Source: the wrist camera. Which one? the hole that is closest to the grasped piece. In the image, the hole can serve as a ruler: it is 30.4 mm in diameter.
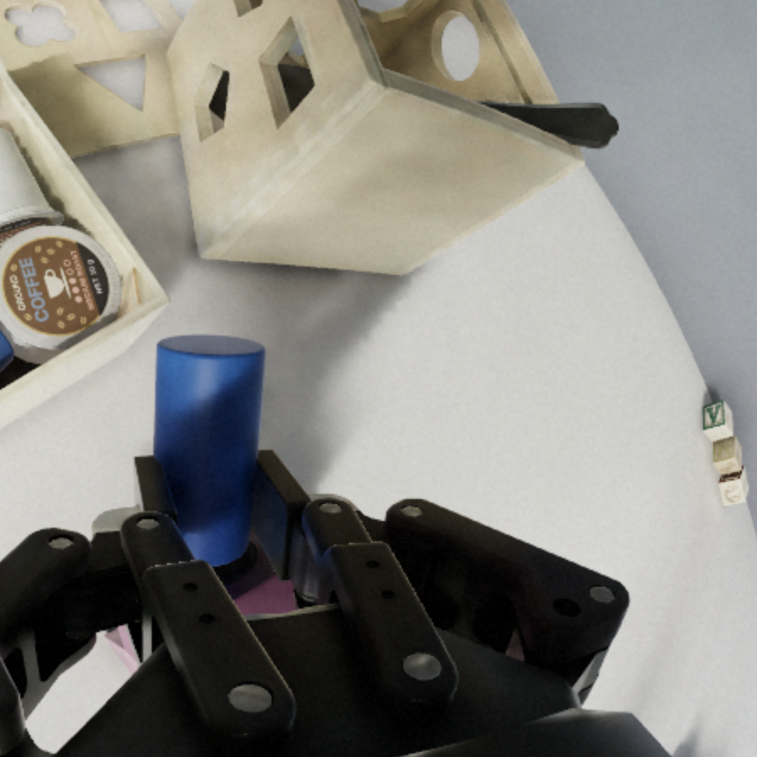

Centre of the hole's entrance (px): (204, 561)
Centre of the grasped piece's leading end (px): (198, 542)
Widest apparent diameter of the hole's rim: 99 px
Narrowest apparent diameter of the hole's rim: 51 px
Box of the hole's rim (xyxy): [155, 535, 253, 590]
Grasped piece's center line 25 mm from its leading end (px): (204, 465)
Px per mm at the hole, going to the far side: 1.7
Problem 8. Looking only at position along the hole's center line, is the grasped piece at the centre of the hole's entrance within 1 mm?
No
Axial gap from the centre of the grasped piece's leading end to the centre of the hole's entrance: 8 mm
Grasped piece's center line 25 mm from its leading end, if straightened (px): (181, 467)
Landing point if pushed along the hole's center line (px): (204, 565)
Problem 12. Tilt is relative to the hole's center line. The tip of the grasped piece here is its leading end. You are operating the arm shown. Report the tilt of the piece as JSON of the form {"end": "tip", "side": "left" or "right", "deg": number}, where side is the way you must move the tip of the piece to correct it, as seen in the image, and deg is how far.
{"end": "tip", "side": "right", "deg": 15.0}
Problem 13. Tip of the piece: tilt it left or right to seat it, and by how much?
Right by 15.0°
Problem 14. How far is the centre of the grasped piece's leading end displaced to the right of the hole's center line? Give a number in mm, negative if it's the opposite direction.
0
